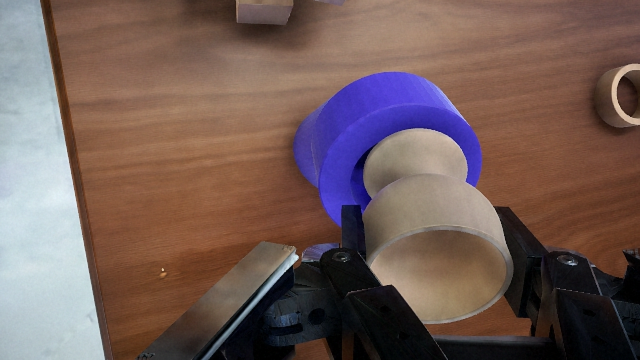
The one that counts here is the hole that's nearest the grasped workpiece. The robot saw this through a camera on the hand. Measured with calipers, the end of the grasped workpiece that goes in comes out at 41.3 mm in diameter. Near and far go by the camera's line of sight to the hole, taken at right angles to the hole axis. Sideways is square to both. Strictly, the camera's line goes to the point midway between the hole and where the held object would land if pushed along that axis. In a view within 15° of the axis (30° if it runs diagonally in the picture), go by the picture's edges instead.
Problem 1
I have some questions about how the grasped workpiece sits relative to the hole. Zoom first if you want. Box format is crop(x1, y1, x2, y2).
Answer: crop(290, 30, 610, 350)
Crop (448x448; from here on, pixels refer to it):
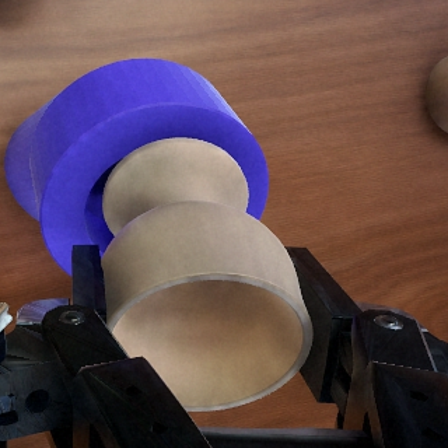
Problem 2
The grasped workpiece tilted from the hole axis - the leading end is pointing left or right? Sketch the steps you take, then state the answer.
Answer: Leading end at [173, 196]
50 mm back along its center line: [198, 324]
If it were straight, that would be at [233, 316]
The difference has a component of 34.7 px left
At about 4.42 px/mm, that's 34.7 / 4.42 = 7.9 mm
Its rear end leans asin(7.9 / 50) = 9° that way, so its leading end points right
Answer: right
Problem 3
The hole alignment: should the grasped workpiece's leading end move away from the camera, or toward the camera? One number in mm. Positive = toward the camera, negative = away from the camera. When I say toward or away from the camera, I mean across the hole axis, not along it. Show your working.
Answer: Leading end at [173, 196], hole at [155, 209]
Gap along the axis ≈ 4.3 mm
Pushed straight in, it lands at [169, 188]
Its miss has a component of 13.3 px toward the camera
Scale that way ≈ 2.64 px/mm
Offset = 13.3 / 2.64 = 5.0 mm
Answer: -5.0
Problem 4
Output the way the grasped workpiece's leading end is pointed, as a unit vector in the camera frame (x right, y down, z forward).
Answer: [0.04, -0.61, 0.79]
